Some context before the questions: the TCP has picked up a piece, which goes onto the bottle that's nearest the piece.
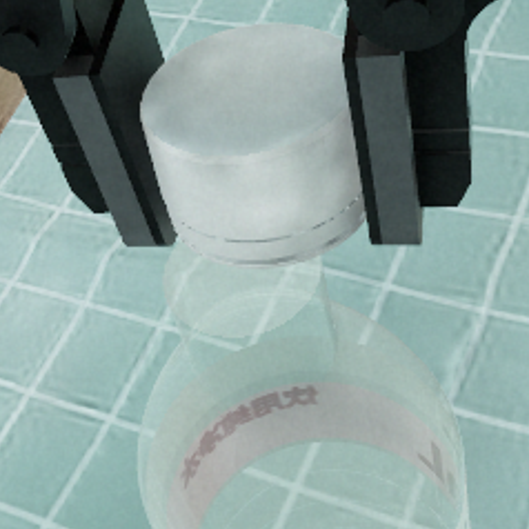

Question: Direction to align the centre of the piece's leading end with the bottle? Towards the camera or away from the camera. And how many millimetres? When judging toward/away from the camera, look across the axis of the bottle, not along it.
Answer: Away, 2 mm
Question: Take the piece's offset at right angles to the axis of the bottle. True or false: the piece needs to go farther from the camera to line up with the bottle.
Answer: True
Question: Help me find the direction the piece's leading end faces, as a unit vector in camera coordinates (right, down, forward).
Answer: [0.26, 0.75, 0.61]
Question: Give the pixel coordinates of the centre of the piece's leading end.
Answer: [271, 195]
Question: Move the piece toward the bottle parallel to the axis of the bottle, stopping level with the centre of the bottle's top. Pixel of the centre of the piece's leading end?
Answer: [289, 269]
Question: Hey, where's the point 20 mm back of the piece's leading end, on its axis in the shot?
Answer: [248, 88]
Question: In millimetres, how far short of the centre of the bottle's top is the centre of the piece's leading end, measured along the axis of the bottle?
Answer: 18 mm
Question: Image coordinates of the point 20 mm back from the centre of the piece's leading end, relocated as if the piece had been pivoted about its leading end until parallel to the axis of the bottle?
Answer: [247, 98]
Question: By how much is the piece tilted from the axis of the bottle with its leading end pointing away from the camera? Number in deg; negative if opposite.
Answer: -6
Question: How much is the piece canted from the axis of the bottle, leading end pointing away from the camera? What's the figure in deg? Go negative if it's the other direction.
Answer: -6
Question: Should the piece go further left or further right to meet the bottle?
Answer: left
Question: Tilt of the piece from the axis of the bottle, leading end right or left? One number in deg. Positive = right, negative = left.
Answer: -1
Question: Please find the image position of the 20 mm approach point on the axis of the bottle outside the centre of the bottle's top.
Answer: [216, 189]
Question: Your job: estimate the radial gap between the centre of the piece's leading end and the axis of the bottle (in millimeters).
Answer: 8 mm
